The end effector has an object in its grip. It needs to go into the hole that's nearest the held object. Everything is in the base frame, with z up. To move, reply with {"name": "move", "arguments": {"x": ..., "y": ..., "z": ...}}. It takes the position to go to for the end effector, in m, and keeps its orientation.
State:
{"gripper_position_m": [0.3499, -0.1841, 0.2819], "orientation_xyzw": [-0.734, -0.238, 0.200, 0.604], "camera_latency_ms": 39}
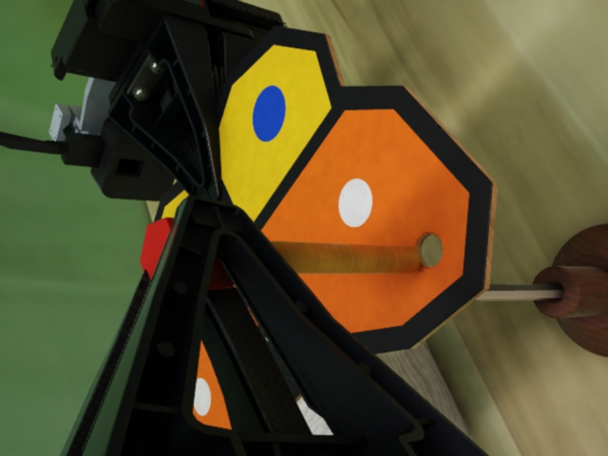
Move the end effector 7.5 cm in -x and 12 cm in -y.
{"name": "move", "arguments": {"x": 0.2749, "y": -0.3041, "z": 0.2819}}
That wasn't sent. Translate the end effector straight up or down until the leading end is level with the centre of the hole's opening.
{"name": "move", "arguments": {"x": 0.3499, "y": -0.1841, "z": 0.2795}}
